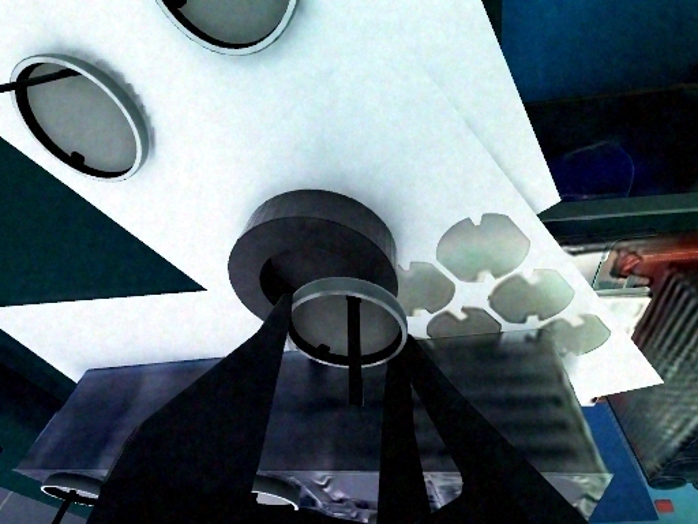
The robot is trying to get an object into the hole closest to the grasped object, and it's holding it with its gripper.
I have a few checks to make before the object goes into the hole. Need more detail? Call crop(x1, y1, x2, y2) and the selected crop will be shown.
crop(170, 90, 550, 470)
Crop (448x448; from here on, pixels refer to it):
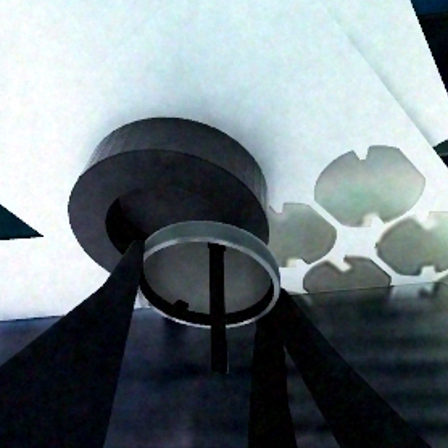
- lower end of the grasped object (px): [208, 266]
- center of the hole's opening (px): [167, 234]
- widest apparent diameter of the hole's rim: 127 px
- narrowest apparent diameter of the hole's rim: 86 px
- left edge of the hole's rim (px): [105, 222]
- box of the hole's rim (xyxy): [105, 185, 230, 274]
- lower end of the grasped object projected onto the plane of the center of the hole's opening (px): [213, 221]
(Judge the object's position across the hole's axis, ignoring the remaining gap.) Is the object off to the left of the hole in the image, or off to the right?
It's off to the right.
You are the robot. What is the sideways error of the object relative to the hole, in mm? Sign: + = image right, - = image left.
+16.8 mm
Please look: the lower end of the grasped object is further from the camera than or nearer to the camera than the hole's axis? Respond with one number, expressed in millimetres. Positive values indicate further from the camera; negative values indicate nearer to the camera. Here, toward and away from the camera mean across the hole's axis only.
-11.7
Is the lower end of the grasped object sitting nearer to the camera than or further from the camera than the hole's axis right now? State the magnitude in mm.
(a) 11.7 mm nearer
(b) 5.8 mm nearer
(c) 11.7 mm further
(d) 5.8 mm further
a
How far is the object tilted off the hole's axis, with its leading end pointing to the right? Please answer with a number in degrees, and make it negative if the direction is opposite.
0
